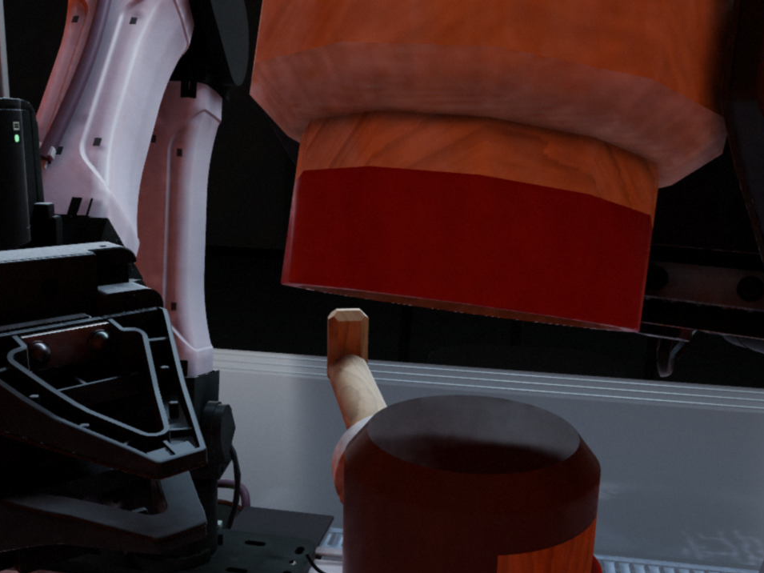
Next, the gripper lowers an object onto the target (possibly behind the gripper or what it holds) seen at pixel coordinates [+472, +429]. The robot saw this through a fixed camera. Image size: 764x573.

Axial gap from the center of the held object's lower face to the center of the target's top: 25.1 mm
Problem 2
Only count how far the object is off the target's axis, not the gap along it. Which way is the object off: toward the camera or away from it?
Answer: Toward the camera, 11.9 mm.
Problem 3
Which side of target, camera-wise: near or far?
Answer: Near.
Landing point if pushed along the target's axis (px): x=451, y=454
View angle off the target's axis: 68.7°
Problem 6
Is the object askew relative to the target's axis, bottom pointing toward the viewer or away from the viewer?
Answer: Toward
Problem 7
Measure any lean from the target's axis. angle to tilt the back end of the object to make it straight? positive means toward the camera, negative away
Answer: +14.9°
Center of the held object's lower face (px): x=458, y=308
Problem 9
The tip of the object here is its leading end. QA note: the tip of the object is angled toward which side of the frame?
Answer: Left
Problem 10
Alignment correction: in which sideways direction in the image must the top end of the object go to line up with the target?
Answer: Left
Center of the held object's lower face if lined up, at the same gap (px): x=479, y=293
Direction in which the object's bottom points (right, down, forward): [-0.13, 0.99, -0.02]
